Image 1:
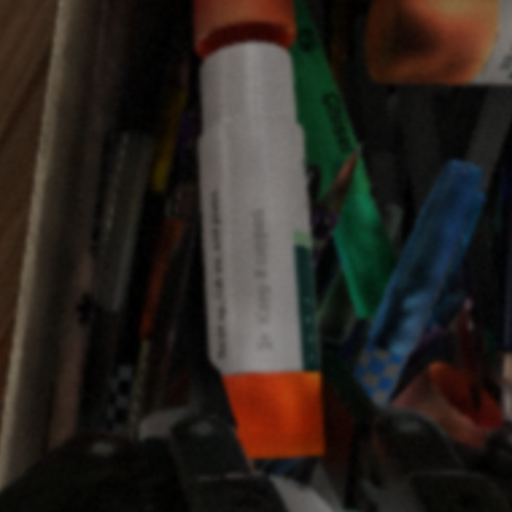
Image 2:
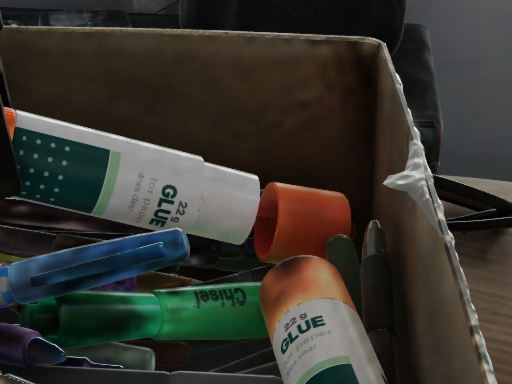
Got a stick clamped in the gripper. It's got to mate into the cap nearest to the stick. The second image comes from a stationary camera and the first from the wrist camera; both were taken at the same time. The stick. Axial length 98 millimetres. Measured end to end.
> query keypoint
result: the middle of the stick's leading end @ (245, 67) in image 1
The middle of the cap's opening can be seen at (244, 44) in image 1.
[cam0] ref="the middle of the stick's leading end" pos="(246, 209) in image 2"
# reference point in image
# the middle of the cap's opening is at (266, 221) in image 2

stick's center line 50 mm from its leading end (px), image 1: (257, 256)
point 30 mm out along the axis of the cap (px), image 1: (249, 156)
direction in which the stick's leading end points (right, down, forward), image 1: [-0.04, -0.99, 0.14]
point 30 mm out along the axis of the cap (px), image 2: (177, 209)
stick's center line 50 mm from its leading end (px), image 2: (98, 174)
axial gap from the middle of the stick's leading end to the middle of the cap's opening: 8 mm
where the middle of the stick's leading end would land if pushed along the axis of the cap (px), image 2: (268, 212)
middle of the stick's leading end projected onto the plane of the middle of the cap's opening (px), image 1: (244, 38)

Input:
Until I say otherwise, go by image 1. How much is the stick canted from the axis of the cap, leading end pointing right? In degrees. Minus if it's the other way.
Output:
-1

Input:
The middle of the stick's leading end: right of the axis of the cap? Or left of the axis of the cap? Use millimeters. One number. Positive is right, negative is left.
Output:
0

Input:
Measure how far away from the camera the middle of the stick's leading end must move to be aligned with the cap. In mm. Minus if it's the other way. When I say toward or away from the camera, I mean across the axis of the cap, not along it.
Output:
3

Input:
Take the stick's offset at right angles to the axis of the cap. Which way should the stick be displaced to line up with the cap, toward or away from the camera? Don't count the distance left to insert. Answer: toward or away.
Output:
away

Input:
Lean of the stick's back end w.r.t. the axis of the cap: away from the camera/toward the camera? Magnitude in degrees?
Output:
toward, 6°

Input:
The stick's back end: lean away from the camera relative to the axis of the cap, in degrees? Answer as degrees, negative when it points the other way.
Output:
-6
